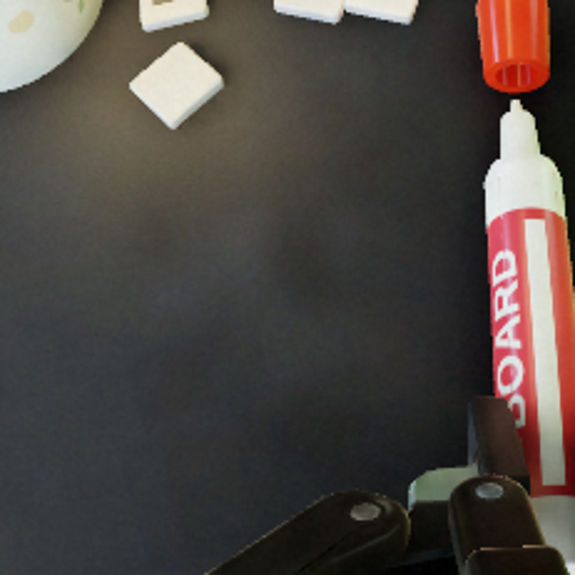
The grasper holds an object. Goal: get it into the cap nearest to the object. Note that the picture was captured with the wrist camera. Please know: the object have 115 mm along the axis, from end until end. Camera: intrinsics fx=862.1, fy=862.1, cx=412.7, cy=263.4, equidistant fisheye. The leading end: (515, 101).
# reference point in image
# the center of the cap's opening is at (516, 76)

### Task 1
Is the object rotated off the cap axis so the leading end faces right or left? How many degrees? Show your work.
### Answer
Leading end at (515, 101)
50 mm back along its center line: (530, 275)
If it were straight, that would be at (525, 291)
The difference has a component of 5.9 px right
At about 4.48 px/mm, that's 5.9 / 4.48 = 1.3 mm
Its tail end leans asin(1.3 / 50) = 1° that way, so its leading end points left
Answer: 1° left

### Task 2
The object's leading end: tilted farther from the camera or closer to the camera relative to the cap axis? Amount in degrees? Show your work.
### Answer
If it were straight, the object would be seen about 59° from end-on
It's seen about 49° from end-on
Its tail end leans 59 - 49 = 10° closer to the camera, so its leading end points farther from the camera
Answer: 10° farther

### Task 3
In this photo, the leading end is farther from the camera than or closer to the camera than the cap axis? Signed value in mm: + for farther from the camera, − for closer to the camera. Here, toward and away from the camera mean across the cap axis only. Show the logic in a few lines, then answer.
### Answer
Leading end at (515, 101), cap at (516, 76)
Gap along the axis ≈ 4.6 mm
Pushed straight in, it lands at (514, 85)
Its miss has a component of 9.6 px farther from the camera
Scale that way ≈ 2.14 px/mm
Offset = 9.6 / 2.14 = 4.5 mm
Answer: 4.5

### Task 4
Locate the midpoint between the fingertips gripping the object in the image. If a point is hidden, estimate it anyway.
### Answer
(539, 441)

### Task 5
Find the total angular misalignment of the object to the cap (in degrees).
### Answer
10
